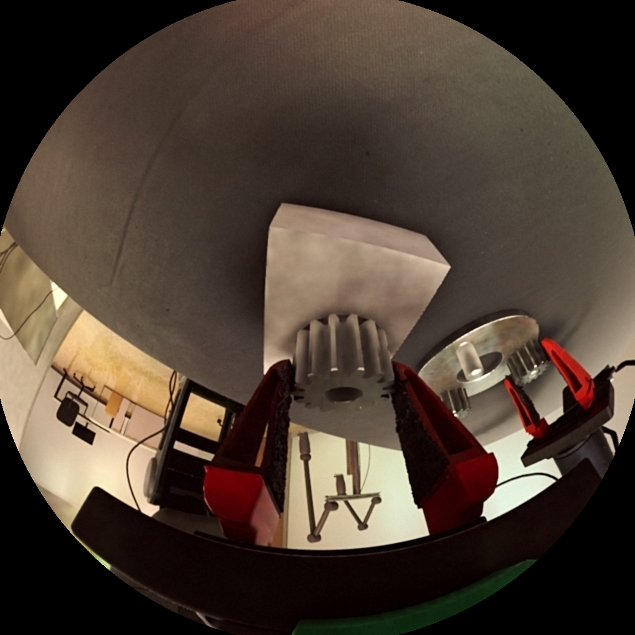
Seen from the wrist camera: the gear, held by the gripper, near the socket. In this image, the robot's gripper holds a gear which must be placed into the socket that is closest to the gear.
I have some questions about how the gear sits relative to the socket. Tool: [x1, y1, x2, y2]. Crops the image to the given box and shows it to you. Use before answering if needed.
[220, 230, 400, 410]
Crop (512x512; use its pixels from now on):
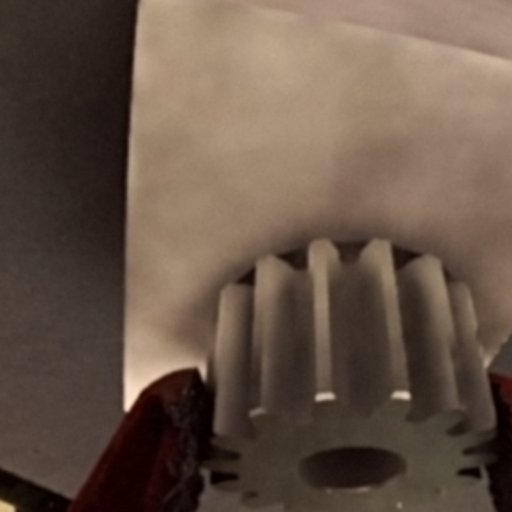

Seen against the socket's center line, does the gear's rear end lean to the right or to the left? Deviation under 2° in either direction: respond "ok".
ok

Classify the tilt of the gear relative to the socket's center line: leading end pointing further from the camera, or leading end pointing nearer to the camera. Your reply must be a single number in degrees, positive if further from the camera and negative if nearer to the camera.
-1.1

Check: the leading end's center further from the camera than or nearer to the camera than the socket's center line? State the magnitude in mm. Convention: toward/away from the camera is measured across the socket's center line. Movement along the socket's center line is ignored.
Nearer, 4.5 mm

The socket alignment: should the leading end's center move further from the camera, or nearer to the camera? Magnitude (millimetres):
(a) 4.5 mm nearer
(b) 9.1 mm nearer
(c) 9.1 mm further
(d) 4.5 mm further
d
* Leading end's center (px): (343, 328)
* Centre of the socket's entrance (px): (343, 332)
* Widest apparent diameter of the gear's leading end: 258 px
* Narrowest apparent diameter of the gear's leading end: 158 px
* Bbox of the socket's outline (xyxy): [214, 241, 469, 399]
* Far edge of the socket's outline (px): (347, 399)
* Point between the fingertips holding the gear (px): (341, 407)
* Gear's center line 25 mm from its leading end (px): (350, 470)
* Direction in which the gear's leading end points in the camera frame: [0.02, -0.72, 0.69]
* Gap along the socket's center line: 2.6 mm
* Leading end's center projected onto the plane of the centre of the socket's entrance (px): (342, 315)
